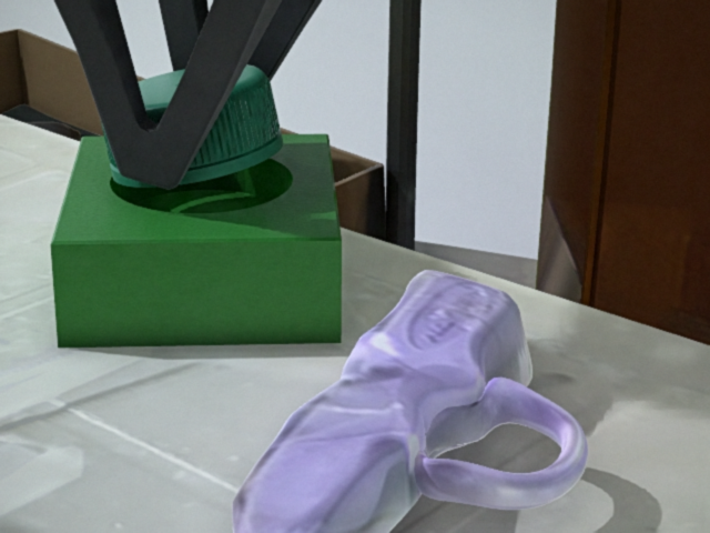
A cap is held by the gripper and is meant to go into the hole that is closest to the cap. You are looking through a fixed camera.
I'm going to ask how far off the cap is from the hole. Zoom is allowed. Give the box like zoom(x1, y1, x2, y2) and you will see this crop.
zoom(30, 0, 330, 300)
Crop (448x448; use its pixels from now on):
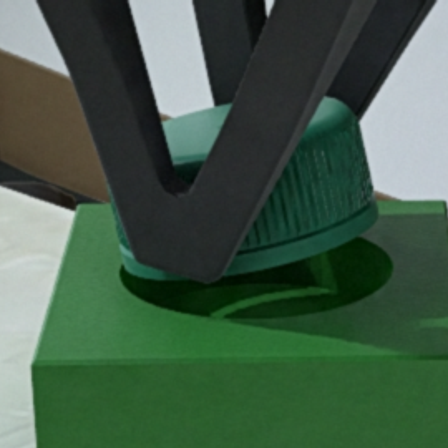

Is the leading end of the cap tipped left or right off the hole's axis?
Right

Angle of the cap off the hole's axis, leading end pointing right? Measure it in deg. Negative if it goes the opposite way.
10.1

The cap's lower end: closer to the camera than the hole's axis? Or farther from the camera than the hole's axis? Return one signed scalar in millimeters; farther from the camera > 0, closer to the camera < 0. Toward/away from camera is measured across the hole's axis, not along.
0

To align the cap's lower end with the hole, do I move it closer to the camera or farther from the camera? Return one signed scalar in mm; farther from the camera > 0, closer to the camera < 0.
0

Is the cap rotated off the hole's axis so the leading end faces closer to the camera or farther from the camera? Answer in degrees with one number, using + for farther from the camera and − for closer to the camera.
-5.6
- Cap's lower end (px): (251, 237)
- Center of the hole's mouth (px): (256, 268)
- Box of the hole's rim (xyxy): [119, 222, 393, 319]
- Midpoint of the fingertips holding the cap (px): (226, 229)
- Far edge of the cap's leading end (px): (252, 206)
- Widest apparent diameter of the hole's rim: 273 px
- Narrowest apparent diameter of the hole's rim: 96 px
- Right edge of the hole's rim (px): (393, 264)
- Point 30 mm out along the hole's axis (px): (251, 94)
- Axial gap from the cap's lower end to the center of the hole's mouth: 5 mm
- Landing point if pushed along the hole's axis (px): (252, 267)
